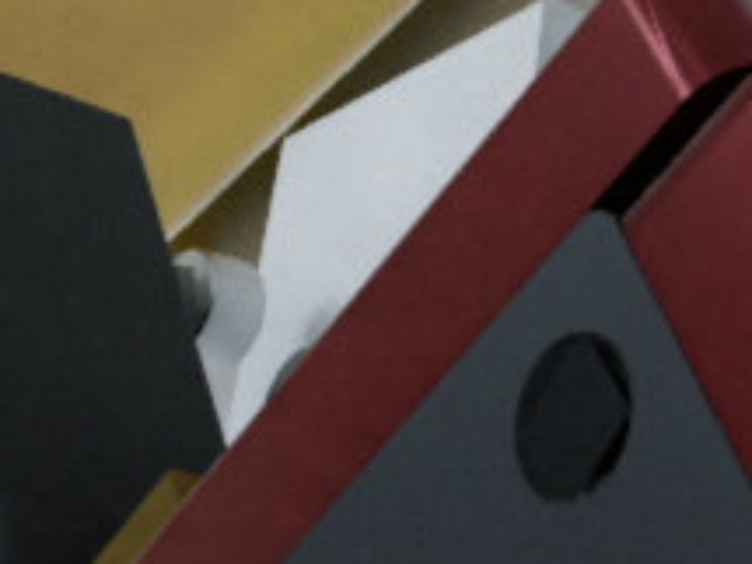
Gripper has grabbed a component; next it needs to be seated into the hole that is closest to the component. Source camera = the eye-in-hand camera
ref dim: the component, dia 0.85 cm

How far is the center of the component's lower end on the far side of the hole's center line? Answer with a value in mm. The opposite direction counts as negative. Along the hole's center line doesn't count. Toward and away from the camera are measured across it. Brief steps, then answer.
Leading end at (237, 315), hole at (293, 406)
Gap along the axis ≈ 6.7 mm
Pushed straight in, it lands at (305, 345)
Its miss has a component of 11.2 px further from the camera
Scale that way ≈ 5.83 px/mm
Offset = 11.2 / 5.83 = 1.9 mm
Answer: 1.9
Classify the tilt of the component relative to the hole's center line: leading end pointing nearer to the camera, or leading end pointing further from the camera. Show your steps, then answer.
If it were straight, the component would be seen about 64° from end-on
It's seen about 57° from end-on
Its back end leans 64 - 57 = 7° nearer to the camera, so its leading end points further from the camera
Answer: further
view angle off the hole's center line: 62°
